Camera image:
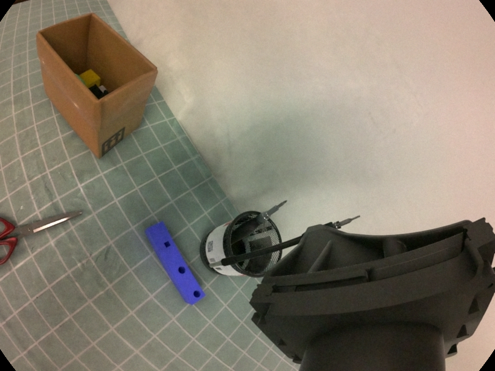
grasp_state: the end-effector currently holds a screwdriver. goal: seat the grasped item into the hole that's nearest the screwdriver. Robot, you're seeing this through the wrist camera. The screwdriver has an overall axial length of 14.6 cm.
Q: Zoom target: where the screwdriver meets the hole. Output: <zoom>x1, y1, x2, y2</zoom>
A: <zoom>140, 200, 240, 300</zoom>
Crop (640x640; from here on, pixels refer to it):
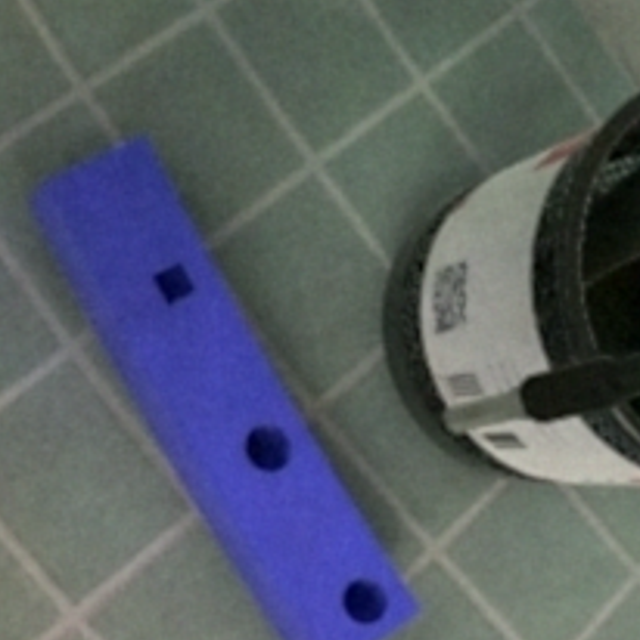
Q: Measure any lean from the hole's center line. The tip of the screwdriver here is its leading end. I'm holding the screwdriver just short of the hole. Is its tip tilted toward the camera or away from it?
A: Toward the camera.
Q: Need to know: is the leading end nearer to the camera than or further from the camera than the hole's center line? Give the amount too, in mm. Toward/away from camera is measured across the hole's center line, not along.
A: 2.4 mm further
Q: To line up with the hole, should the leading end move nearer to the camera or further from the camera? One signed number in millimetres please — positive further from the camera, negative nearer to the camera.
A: -2.4
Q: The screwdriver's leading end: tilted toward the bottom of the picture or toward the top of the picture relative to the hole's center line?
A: Down
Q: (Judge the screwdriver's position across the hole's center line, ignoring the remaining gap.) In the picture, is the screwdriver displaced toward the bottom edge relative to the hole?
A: No
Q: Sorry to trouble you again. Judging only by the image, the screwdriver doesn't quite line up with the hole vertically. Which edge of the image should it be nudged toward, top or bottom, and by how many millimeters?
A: Bottom, 4.2 mm
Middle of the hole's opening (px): (268, 448)
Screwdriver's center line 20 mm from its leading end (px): (554, 394)
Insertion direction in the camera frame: [-0.59, 0.36, 0.73]
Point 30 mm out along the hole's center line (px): (316, 448)
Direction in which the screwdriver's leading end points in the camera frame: [-0.86, 0.39, 0.33]
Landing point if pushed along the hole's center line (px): (277, 428)
